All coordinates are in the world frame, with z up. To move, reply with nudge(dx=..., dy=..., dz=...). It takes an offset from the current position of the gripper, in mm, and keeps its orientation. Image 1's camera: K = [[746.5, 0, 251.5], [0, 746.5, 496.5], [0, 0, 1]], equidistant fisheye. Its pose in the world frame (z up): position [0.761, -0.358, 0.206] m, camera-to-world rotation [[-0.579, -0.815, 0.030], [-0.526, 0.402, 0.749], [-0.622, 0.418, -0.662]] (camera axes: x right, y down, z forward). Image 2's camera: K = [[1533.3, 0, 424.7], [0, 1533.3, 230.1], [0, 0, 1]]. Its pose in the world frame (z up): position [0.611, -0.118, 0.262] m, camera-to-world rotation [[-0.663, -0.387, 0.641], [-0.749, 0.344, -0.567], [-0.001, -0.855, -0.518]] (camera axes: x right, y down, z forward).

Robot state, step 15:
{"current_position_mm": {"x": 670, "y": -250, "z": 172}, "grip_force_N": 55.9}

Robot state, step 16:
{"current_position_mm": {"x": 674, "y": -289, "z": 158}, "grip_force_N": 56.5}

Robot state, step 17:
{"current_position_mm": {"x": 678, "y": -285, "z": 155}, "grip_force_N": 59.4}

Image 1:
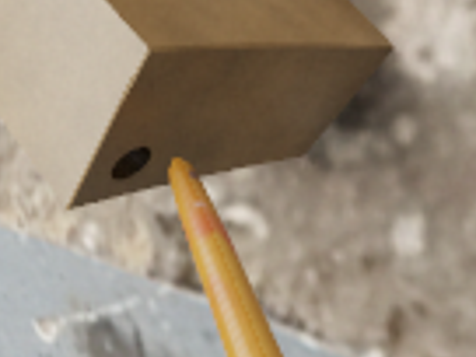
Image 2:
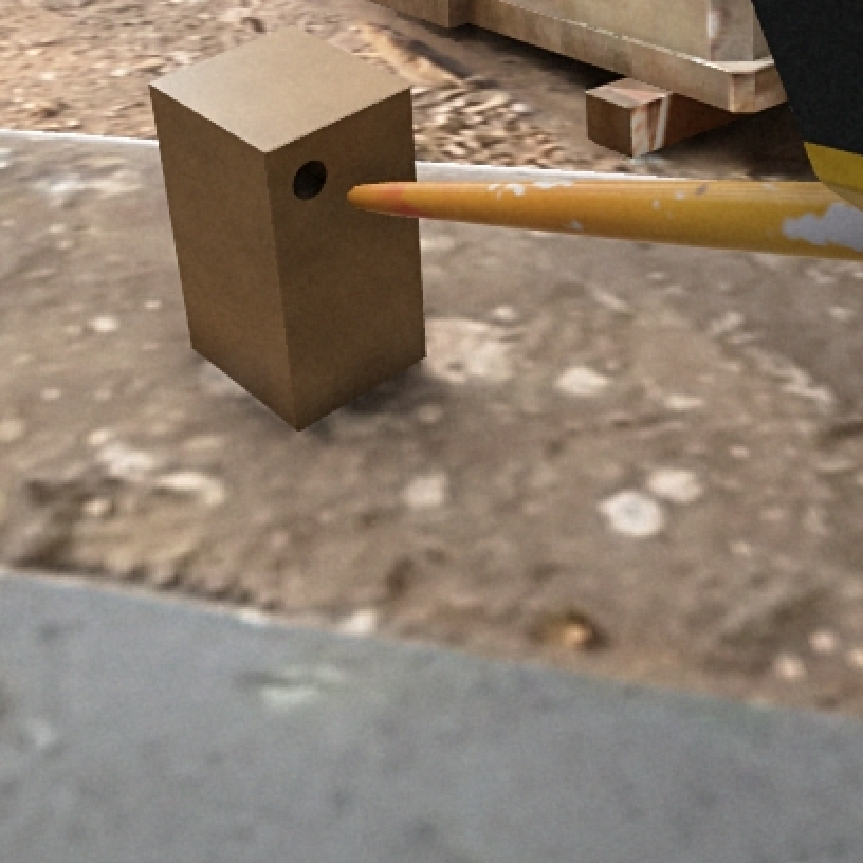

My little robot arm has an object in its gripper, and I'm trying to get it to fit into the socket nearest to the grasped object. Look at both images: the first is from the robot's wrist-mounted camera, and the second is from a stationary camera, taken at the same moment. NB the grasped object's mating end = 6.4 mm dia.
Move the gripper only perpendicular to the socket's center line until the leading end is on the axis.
nudge(dx=0, dy=6, dz=4)
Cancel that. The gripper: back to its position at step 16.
nudge(dx=-4, dy=-4, dz=3)
